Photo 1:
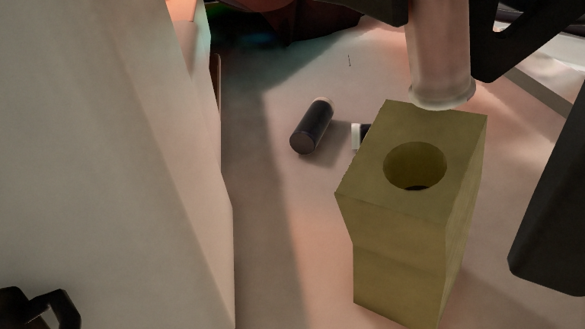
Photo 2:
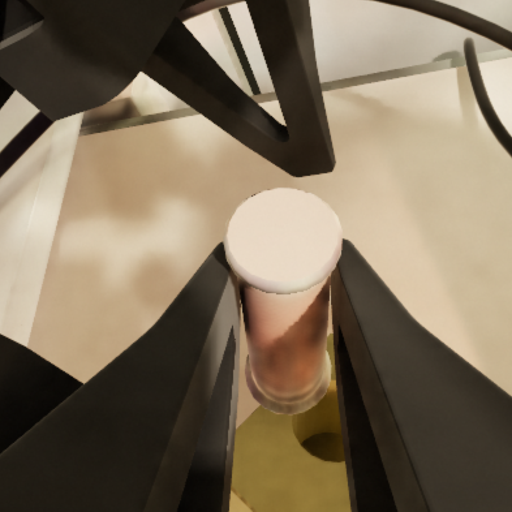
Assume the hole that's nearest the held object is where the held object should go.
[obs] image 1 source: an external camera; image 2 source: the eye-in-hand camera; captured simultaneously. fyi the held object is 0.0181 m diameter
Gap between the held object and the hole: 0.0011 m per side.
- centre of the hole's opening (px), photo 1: [414, 165]
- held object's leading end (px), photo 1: [441, 92]
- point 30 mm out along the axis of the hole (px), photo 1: [407, 99]
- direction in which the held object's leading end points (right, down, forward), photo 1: [0.29, 0.72, 0.63]
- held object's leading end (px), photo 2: [288, 371]
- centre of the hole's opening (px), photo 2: [333, 418]
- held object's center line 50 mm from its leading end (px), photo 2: [283, 242]
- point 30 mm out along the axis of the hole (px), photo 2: [340, 346]
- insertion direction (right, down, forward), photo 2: [0.00, 0.78, 0.62]
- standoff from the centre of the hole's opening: 25 mm
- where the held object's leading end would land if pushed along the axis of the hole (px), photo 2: [288, 430]
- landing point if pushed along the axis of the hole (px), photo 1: [442, 147]
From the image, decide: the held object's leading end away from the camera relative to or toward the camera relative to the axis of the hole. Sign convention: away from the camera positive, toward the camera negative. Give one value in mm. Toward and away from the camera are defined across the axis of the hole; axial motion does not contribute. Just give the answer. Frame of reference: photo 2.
-4
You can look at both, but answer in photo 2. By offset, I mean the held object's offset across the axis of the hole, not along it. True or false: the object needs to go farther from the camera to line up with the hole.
True
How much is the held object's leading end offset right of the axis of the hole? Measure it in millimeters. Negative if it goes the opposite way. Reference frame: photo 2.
-11
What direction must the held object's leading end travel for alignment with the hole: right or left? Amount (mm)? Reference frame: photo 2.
right, 11 mm
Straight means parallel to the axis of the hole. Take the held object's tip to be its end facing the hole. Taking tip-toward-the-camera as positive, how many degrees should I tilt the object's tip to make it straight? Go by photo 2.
9 degrees
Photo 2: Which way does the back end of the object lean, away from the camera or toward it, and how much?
Toward the camera, 9 degrees.
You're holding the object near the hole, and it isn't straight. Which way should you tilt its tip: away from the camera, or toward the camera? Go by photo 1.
away
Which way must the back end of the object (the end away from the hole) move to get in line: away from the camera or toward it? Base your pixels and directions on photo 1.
Toward it
